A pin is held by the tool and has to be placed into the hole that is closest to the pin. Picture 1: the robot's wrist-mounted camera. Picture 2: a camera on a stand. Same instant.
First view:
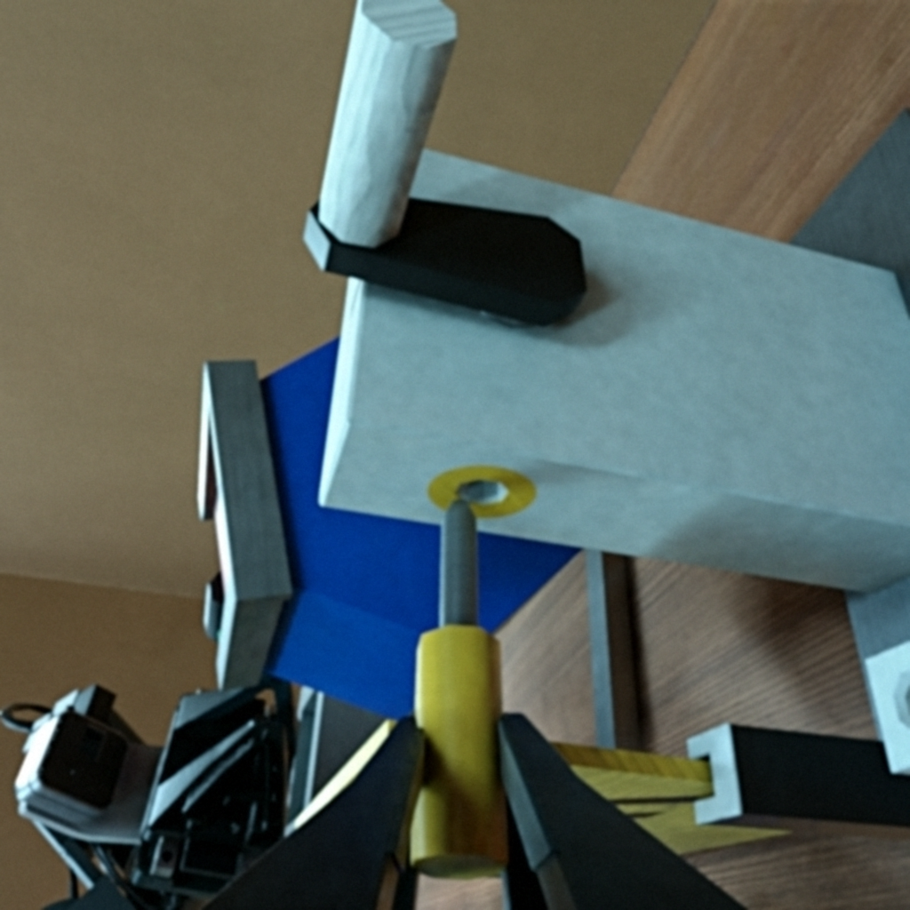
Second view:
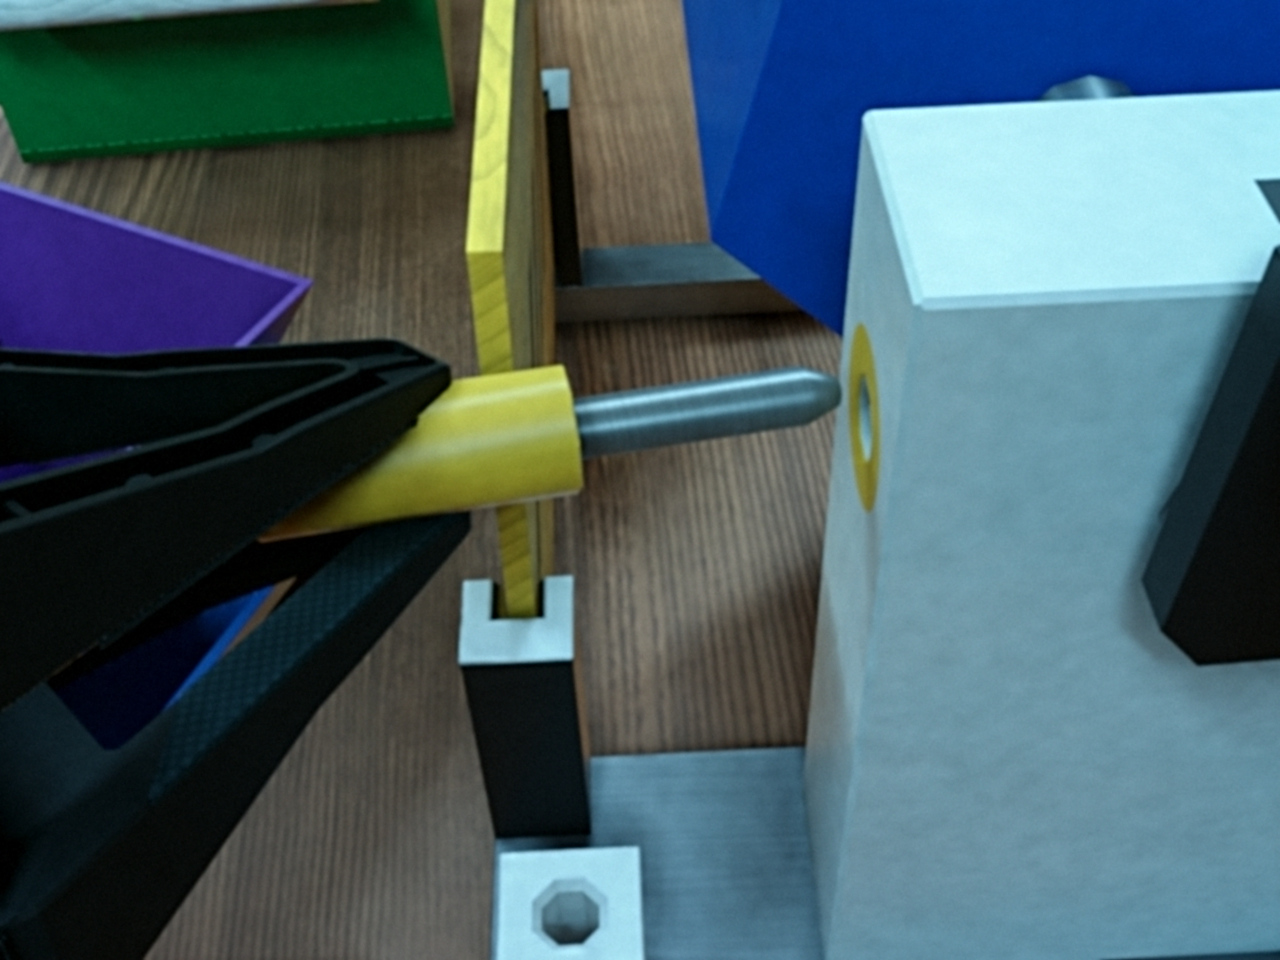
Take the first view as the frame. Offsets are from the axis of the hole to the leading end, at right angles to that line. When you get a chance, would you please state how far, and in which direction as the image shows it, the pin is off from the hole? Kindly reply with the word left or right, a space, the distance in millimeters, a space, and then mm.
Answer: left 5.1 mm
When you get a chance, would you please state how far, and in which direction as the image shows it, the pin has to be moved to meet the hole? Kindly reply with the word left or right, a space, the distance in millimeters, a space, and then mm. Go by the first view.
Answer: right 5.1 mm
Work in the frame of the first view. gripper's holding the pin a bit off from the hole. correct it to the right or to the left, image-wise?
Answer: to the right
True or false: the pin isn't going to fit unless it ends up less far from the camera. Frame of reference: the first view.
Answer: False
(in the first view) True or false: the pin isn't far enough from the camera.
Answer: True
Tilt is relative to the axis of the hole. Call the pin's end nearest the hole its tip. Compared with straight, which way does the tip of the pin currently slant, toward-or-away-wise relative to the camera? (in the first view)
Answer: Away from the camera
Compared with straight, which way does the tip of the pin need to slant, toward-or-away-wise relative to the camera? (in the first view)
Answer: Toward the camera
